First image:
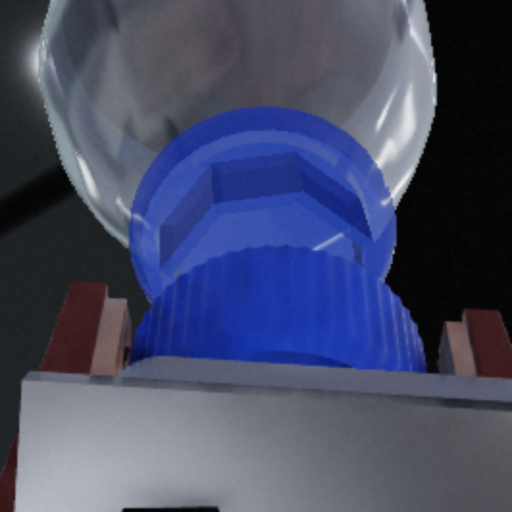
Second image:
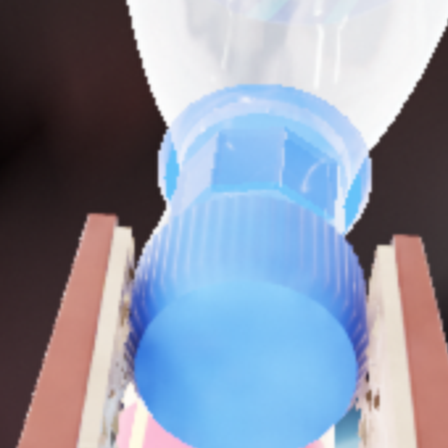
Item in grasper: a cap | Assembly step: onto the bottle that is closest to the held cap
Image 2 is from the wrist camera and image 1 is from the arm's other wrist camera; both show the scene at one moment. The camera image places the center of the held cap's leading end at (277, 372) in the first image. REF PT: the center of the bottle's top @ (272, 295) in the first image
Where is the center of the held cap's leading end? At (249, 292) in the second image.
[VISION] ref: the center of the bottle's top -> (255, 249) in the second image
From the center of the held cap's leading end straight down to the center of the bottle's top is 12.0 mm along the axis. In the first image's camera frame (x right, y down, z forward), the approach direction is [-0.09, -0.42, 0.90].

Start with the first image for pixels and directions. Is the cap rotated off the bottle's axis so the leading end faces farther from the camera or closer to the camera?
Closer
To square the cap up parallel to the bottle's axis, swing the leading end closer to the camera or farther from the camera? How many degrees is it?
6 degrees farther
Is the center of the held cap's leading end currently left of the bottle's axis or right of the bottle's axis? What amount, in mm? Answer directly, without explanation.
0.6 mm left
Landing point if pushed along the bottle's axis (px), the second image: (256, 232)
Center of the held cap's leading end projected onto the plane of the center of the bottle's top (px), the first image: (270, 320)
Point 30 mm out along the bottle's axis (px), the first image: (293, 437)
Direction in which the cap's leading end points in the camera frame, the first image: [-0.03, -0.52, 0.85]
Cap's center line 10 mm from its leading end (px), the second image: (247, 341)
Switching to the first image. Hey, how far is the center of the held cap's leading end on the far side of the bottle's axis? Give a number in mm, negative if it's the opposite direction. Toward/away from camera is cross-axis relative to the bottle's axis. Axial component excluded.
3.0
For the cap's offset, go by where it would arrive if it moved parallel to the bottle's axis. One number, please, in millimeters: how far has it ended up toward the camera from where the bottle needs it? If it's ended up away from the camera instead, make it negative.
-3.0 mm
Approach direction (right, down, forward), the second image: [0.08, -0.50, 0.86]
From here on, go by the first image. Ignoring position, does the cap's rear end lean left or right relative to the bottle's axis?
Left
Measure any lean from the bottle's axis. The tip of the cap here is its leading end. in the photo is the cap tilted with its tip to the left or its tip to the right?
right
